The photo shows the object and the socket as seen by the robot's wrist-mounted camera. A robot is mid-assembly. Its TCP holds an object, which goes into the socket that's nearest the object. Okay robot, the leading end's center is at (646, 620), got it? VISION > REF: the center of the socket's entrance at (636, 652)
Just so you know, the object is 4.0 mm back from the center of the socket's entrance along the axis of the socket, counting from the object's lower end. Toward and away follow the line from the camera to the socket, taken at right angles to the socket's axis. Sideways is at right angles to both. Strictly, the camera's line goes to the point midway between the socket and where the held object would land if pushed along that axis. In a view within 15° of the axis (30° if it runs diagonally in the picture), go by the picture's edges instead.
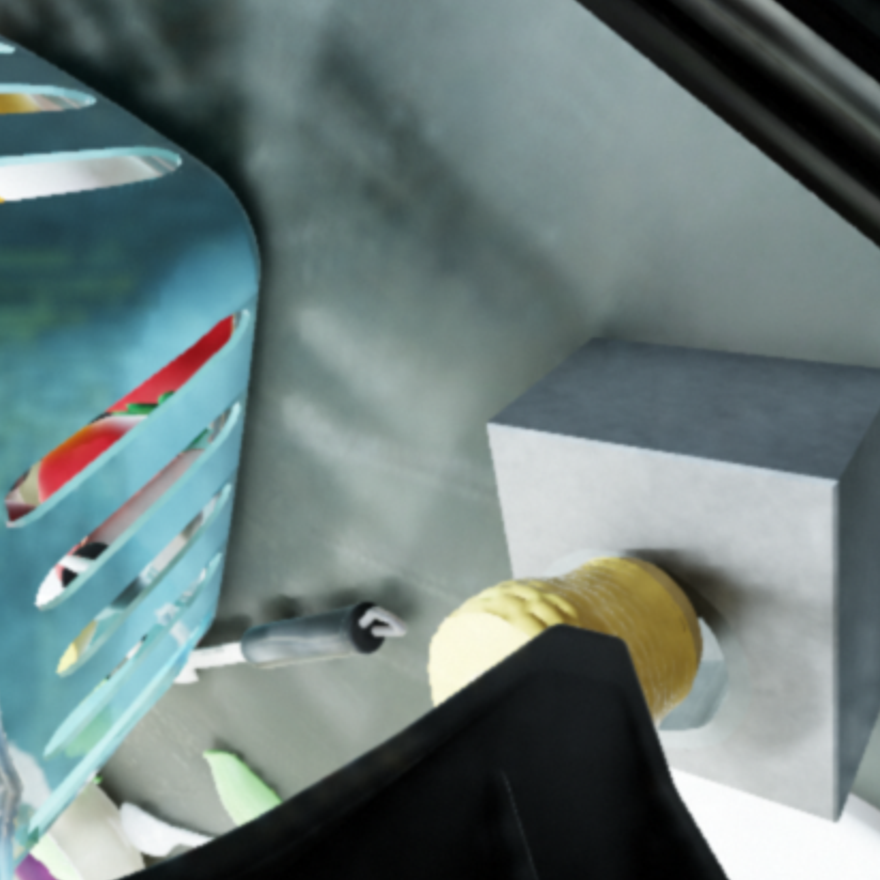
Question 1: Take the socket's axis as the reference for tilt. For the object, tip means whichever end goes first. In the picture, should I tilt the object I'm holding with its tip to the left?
Yes
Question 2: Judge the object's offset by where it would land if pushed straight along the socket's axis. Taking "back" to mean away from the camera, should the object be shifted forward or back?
back
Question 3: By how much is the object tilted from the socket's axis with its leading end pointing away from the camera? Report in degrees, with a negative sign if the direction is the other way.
0.9
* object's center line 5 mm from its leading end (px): (628, 633)
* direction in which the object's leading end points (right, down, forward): [0.64, -0.28, 0.71]
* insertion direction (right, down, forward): [0.48, -0.43, 0.77]
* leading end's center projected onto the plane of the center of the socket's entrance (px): (655, 607)
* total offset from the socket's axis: 13.1 mm
